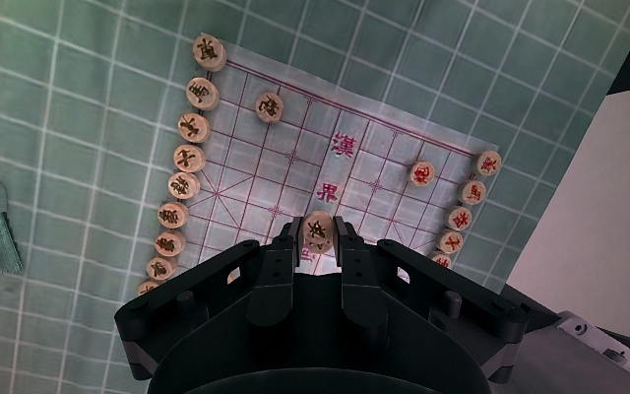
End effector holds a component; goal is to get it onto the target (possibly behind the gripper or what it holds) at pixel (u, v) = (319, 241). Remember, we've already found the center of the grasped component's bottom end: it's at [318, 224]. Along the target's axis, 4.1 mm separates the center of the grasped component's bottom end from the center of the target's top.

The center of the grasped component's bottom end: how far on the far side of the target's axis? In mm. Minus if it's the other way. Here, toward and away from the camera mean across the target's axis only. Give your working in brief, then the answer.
Leading end at [318, 224], target at [319, 241]
Gap along the axis ≈ 4.1 mm
Pushed straight on, it lands at [317, 223]
Its miss has a component of 17.9 px closer to the camera
Scale that way ≈ 1.13 px/mm
Offset = 17.9 / 1.13 = 15.8 mm
Final answer: -15.8
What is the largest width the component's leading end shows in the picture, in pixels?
31 px
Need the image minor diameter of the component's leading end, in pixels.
29 px
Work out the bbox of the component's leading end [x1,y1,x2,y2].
[302, 210, 333, 238]
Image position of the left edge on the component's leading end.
[303, 227]
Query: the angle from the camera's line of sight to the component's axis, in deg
22°
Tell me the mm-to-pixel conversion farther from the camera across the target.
1.1
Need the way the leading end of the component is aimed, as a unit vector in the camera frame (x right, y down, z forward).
[0.01, -0.24, 0.97]
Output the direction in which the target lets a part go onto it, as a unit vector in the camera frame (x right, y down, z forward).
[-0.05, -0.18, 0.98]
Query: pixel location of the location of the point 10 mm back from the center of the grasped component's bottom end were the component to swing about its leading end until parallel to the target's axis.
[318, 228]
